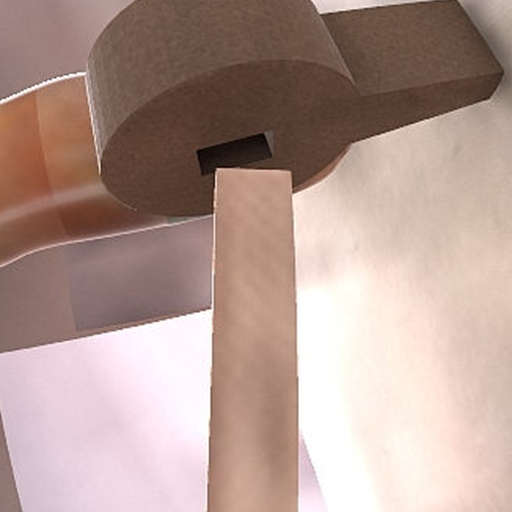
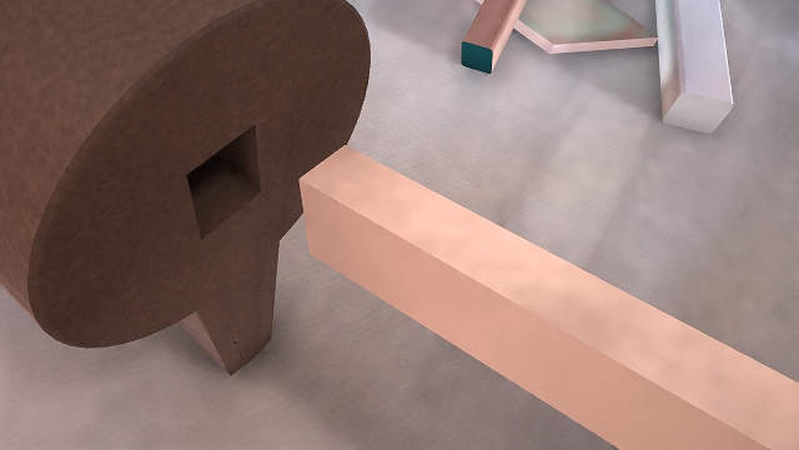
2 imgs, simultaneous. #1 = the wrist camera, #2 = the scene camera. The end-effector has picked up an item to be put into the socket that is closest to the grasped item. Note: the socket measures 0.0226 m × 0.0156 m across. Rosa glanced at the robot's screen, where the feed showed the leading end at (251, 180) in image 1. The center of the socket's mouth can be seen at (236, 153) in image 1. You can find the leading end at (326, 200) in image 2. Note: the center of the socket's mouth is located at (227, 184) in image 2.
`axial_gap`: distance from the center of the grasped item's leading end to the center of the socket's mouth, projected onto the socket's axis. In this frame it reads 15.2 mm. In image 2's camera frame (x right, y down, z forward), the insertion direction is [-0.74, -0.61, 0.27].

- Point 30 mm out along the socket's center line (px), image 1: (265, 246)
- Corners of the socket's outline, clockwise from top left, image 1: (196, 150), (273, 130), (273, 157), (201, 176)
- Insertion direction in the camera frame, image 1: [-0.23, -0.86, 0.46]
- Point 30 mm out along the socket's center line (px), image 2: (344, 287)
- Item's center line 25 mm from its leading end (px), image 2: (432, 261)
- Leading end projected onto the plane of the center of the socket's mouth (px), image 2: (270, 152)
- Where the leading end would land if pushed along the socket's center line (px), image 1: (236, 133)
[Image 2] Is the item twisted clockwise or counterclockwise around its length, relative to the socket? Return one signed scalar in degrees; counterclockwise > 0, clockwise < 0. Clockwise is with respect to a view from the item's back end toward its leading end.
-7
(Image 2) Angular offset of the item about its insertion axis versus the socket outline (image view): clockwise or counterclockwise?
clockwise
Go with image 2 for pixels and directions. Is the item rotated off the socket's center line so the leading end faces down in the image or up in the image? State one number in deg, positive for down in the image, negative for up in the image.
8
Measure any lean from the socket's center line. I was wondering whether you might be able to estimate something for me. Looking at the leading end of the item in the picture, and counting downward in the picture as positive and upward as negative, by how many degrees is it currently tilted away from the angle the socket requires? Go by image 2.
+8°
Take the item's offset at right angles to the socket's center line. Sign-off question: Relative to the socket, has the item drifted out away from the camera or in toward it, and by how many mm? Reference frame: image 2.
Out away from the camera, 4.7 mm
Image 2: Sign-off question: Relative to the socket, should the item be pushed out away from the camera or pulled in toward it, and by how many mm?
In toward the camera, 4.7 mm
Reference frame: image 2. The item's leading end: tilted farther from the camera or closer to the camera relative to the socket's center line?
Farther
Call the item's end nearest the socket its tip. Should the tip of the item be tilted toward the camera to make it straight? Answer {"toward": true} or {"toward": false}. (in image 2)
{"toward": true}
